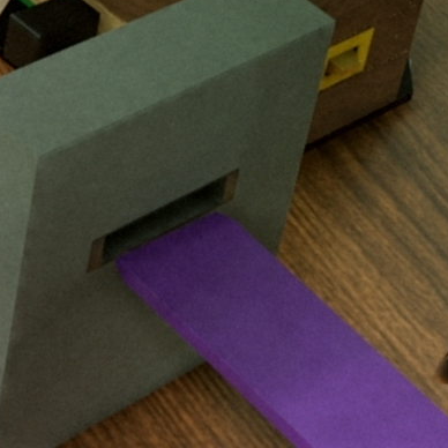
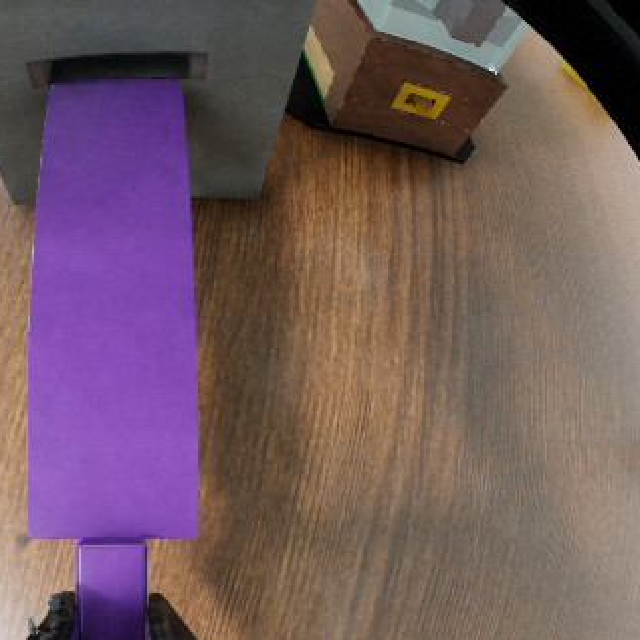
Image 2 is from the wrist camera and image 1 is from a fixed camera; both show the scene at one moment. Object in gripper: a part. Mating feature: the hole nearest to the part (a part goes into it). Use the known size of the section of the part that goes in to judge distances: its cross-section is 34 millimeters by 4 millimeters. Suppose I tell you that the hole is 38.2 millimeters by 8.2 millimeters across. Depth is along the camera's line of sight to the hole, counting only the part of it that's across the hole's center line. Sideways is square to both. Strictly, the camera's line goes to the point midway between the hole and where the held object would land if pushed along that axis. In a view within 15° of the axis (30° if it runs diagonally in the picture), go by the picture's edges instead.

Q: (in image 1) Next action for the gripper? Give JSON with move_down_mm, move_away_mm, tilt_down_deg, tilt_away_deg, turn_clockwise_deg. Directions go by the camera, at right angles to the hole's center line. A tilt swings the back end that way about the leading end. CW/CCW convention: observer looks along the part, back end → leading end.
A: {"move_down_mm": -2.8, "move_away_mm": -2.3, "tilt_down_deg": -3, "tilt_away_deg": -4, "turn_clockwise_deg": -3}
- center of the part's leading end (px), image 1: [165, 236]
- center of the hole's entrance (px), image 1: [165, 219]
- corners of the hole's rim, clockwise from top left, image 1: [105, 237], [227, 176], [221, 202], [100, 264]
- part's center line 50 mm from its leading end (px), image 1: [317, 378]
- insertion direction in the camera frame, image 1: [-0.71, -0.53, 0.45]
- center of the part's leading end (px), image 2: [115, 80]
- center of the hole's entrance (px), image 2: [116, 67]
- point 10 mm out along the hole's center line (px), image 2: [116, 88]
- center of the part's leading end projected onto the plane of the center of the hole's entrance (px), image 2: [115, 77]
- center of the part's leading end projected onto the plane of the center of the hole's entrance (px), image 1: [160, 232]
